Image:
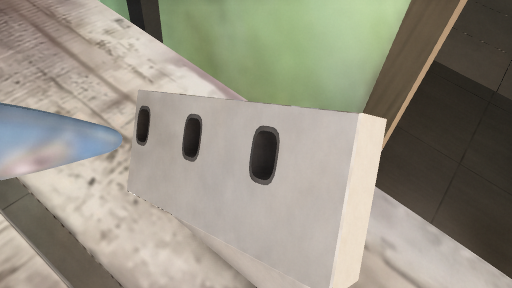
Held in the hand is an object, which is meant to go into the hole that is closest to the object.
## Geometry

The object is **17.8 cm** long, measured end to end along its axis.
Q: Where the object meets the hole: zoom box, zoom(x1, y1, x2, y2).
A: zoom(50, 38, 300, 288)
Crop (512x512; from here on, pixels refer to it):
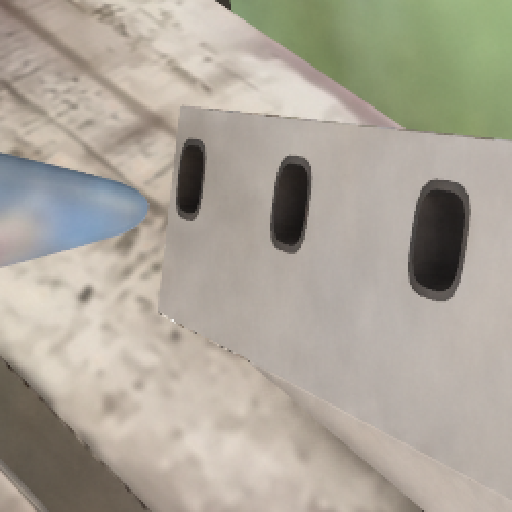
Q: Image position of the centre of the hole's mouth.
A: (290, 204)
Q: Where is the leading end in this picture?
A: (146, 207)
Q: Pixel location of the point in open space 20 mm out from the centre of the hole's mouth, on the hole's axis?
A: (183, 198)
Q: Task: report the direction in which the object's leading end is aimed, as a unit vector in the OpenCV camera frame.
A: [0.67, -0.03, 0.75]
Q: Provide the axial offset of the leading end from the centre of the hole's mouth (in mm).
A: 25.4 mm
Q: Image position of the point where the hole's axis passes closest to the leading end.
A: (148, 196)
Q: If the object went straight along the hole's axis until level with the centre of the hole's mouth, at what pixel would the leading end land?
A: (288, 213)
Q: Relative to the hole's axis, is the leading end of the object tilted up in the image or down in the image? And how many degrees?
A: up, 3°
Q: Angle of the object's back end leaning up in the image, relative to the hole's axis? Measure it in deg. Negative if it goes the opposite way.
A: -3
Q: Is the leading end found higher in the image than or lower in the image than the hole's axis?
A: lower
